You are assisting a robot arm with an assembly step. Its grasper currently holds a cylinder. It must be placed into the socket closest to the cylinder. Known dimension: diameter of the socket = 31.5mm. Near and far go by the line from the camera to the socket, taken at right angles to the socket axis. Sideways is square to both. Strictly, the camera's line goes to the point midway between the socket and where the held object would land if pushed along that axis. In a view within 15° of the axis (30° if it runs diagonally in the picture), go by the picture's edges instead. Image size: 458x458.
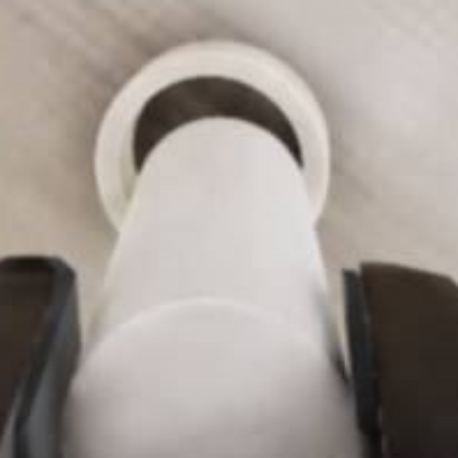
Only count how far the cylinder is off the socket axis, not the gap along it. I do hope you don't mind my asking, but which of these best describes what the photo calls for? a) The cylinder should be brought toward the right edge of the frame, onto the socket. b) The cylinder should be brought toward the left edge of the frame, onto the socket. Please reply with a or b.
b

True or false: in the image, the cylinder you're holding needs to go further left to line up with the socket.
True

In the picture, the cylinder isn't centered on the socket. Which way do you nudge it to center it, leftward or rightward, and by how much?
Leftward, 3.7 mm

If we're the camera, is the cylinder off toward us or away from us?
away from us

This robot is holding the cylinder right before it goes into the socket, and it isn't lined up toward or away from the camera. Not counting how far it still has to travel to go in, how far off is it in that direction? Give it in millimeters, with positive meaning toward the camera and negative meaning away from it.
-3.8 mm

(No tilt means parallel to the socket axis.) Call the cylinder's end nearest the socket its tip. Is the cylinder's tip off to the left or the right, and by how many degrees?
The left, 4.0°

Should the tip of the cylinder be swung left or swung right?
It should be swung right.

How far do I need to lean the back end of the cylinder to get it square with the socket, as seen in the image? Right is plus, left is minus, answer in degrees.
-4.0°
